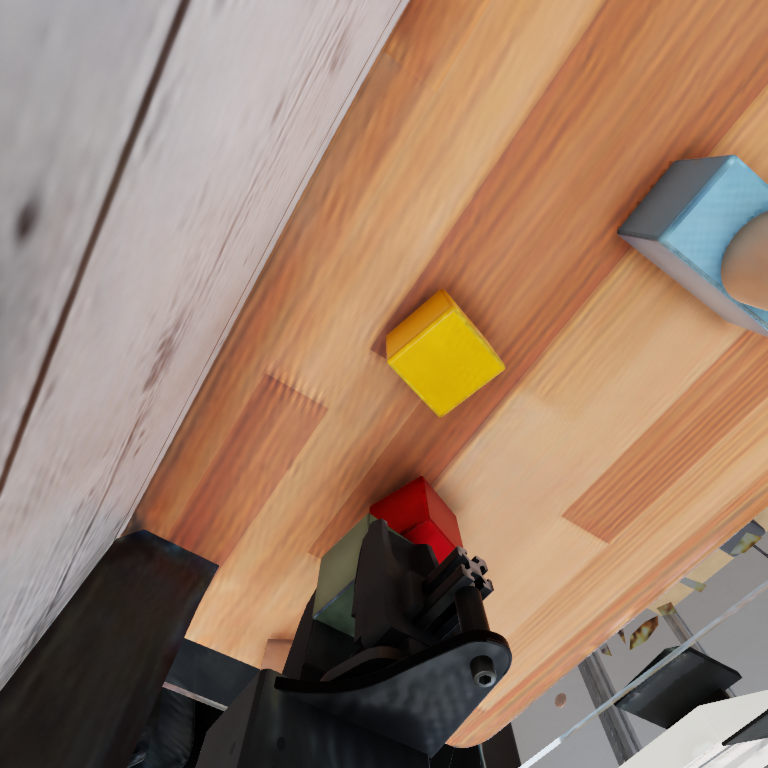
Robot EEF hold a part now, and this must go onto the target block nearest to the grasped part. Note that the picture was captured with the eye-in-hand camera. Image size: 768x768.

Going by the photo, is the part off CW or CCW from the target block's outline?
It's off 13° CCW.
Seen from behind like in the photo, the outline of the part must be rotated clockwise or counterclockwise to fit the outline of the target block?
clockwise
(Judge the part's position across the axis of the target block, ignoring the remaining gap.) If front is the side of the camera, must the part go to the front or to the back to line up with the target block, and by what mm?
To the back, 7 mm.
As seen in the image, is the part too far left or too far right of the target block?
Too far left
